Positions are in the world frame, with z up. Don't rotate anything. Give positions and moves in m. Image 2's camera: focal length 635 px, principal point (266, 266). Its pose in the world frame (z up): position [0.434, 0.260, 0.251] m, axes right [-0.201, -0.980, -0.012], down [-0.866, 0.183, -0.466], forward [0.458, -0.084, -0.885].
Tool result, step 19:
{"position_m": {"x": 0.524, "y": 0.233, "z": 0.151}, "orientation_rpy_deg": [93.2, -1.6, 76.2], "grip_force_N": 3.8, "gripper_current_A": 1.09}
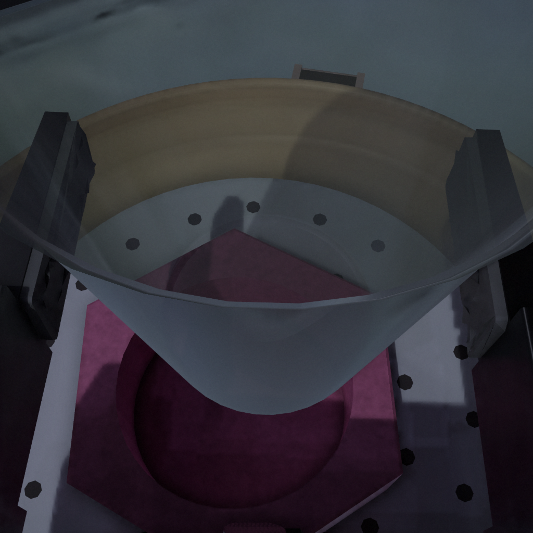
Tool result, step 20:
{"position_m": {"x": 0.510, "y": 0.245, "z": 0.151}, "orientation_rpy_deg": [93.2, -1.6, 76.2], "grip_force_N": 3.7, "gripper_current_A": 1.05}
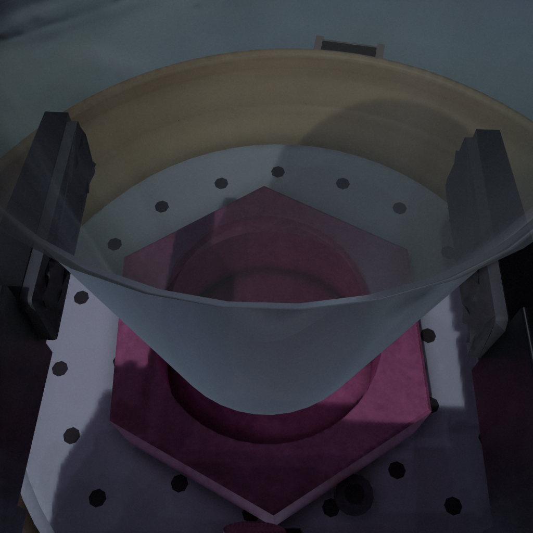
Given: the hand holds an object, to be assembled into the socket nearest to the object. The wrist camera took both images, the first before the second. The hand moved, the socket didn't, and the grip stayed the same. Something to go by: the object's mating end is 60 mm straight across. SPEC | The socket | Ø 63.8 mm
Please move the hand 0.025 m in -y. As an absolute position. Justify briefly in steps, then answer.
Now at {"x": 0.510, "y": 0.245, "z": 0.151}
Move by {"x": 0.000, "y": -0.025, "z": 0.000}
x: 0.510 + 0.000 = 0.510
y: 0.245 - 0.025 = 0.220
z: 0.151 + 0.000 = 0.151
Answer: {"x": 0.510, "y": 0.220, "z": 0.151}
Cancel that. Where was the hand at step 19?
{"x": 0.524, "y": 0.233, "z": 0.151}
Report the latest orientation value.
[93.2, -1.6, 76.2]
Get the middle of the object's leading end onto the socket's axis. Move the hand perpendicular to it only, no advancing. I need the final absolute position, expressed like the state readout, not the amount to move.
{"x": 0.509, "y": 0.245, "z": 0.151}
